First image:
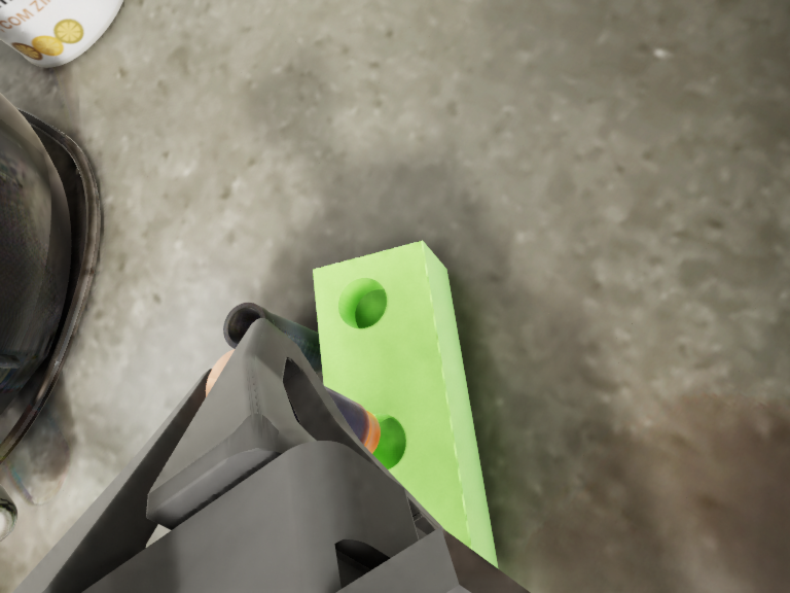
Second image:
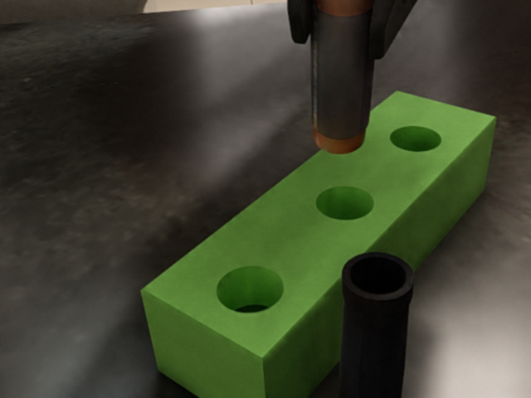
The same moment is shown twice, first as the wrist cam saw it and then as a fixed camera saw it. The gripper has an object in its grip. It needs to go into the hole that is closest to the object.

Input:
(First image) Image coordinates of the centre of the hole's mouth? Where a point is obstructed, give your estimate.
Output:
(379, 441)
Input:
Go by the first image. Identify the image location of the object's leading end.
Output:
(358, 436)
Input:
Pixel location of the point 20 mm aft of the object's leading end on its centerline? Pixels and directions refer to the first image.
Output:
(321, 419)
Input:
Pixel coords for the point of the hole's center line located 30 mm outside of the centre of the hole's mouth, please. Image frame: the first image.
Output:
(344, 437)
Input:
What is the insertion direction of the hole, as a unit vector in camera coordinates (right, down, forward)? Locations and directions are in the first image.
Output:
[0.33, 0.26, 0.91]
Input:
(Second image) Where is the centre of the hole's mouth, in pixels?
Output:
(344, 202)
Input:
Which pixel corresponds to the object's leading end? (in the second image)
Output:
(339, 136)
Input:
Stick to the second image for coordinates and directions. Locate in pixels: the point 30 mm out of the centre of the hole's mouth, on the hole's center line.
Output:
(346, 125)
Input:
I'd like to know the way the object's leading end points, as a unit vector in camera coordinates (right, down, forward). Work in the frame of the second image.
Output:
[0.06, 0.64, 0.77]
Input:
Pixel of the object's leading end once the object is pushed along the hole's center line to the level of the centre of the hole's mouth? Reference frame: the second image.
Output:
(338, 200)
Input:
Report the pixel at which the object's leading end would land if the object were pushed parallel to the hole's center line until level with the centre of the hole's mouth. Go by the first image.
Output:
(386, 440)
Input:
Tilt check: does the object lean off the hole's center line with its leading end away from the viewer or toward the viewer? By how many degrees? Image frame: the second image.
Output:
15° away
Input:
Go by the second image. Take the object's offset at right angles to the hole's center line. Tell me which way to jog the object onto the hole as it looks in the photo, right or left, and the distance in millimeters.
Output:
Right, 2 millimeters
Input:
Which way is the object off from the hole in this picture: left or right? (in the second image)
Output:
left
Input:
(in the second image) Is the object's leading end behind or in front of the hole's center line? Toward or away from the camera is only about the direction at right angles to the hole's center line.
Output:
Behind
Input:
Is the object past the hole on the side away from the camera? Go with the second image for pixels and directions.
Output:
Yes
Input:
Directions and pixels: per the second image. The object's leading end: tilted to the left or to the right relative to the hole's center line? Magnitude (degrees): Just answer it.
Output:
1° left
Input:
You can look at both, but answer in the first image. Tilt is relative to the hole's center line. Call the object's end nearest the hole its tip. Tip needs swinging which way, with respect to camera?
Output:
Away from the camera.
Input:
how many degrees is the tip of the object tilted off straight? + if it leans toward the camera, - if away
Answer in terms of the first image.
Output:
+12°
